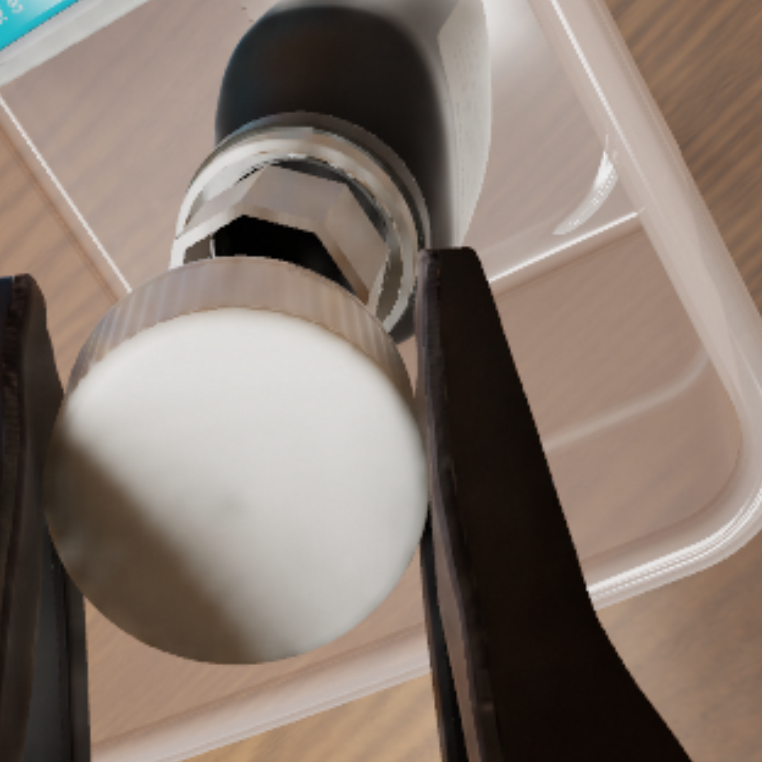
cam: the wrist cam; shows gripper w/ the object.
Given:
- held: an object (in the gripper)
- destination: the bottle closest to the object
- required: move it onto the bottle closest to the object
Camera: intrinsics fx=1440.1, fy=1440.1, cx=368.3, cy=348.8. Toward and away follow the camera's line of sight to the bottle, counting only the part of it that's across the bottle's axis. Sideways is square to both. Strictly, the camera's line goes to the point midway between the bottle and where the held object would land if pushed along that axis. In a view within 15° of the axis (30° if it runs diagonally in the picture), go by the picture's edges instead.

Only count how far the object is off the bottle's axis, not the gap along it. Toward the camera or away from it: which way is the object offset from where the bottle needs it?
Toward
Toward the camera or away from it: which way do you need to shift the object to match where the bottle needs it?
Away
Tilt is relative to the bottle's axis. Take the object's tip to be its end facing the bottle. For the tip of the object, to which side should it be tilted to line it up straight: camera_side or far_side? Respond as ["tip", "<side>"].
["tip", "camera_side"]
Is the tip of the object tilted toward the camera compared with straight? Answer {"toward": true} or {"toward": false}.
{"toward": false}
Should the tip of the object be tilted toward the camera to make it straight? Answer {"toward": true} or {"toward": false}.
{"toward": true}
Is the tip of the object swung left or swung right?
It's swung left.
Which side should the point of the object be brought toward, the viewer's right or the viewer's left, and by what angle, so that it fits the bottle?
The viewer's right, 8°
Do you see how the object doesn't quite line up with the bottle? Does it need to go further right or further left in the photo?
It needs to go further left.
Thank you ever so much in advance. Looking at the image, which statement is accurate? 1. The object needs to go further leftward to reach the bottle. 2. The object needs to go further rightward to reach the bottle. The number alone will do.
1
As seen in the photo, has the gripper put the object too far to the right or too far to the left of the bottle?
It has put it too far to the right.
